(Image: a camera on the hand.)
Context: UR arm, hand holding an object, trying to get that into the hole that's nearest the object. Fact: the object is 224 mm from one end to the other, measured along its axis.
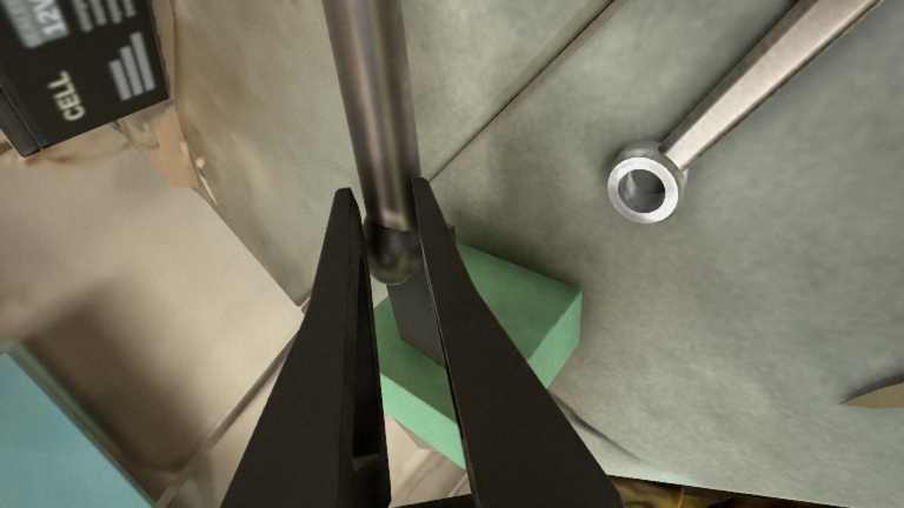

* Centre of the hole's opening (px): (434,355)
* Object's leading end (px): (432,358)
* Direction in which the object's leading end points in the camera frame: [0.09, 0.78, 0.62]
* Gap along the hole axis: 5.6 mm
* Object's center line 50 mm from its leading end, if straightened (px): (403,249)
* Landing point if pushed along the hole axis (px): (435,368)
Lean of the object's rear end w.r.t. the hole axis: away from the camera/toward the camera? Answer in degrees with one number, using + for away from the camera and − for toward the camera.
1
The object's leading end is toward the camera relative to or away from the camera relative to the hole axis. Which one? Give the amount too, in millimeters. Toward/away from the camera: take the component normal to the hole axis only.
Toward, 5.9 mm
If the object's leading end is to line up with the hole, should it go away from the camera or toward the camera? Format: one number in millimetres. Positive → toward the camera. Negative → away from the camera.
-5.9
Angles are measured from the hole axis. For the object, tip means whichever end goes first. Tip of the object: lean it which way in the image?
Right
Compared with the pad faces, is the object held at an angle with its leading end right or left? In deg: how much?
Right, 1 degree
